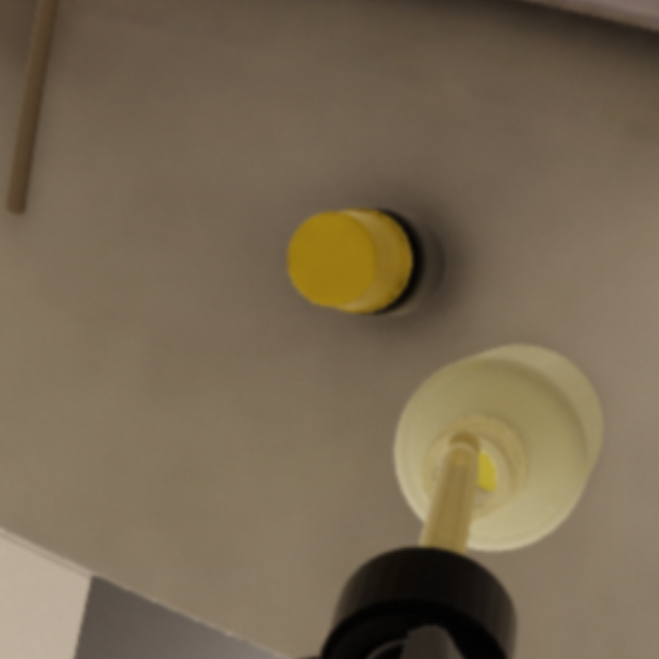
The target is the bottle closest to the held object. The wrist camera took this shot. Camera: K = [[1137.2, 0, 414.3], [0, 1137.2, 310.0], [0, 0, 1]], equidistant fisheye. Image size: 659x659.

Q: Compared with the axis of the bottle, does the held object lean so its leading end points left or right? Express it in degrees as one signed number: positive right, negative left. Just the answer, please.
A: -6

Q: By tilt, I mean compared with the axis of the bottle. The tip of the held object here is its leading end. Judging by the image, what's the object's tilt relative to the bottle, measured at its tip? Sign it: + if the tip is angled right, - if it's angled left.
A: -6°

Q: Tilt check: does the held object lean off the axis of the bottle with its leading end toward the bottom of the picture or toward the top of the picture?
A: Up

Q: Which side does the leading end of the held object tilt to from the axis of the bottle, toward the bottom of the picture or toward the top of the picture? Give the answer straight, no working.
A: Up

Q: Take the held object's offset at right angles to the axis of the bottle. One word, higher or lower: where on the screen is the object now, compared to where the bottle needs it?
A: higher

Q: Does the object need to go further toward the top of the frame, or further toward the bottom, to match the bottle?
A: Further toward the bottom

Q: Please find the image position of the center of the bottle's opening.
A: (465, 477)

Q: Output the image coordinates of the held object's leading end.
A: (465, 440)

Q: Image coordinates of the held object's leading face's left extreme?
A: (449, 440)

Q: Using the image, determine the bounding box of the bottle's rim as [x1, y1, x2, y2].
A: [434, 446, 495, 508]

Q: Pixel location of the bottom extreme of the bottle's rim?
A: (464, 508)

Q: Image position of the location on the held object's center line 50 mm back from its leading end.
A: (435, 581)

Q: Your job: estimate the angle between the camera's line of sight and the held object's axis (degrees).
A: 23 degrees

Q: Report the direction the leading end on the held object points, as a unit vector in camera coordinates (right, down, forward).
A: [0.12, -0.28, 0.95]

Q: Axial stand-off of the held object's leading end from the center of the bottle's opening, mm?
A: Can't tell exactly from nearly end-on: about 0 to 17 mm. A side view would help.
